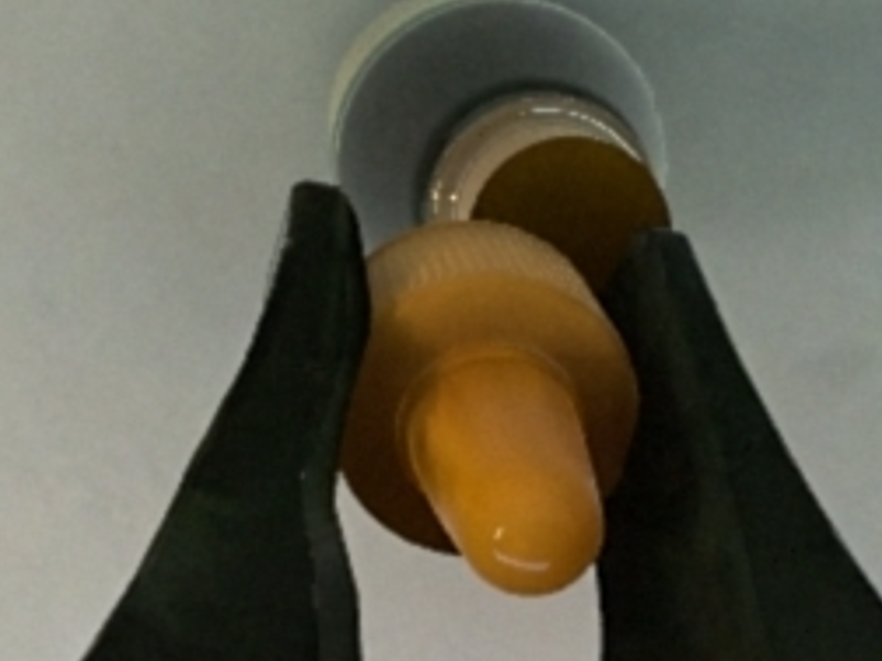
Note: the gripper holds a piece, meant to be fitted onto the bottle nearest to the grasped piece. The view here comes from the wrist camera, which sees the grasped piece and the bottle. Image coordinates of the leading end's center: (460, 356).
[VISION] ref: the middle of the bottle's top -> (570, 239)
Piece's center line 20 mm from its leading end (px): (489, 428)
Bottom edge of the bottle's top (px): (570, 340)
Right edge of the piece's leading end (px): (601, 348)
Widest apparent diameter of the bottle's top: 209 px
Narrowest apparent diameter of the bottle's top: 198 px
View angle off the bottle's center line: 15 degrees
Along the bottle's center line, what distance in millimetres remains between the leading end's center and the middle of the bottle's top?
Unclear from nearly end-on: probably 9 to 27 mm. A side view would help.
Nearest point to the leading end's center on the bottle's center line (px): (601, 272)
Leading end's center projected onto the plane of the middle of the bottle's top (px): (445, 313)
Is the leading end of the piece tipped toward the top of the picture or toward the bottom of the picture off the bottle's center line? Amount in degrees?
5 degrees up
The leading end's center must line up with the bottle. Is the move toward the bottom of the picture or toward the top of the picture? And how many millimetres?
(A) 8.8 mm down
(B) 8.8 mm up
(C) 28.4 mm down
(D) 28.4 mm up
B
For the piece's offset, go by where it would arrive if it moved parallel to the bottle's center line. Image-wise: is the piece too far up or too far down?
Too far down
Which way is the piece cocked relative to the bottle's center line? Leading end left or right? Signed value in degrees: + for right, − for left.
-2
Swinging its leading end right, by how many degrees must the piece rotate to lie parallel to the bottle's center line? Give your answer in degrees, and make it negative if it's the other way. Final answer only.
+2
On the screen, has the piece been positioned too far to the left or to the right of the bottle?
It has been positioned too far to the left.
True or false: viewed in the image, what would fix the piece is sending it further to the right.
True
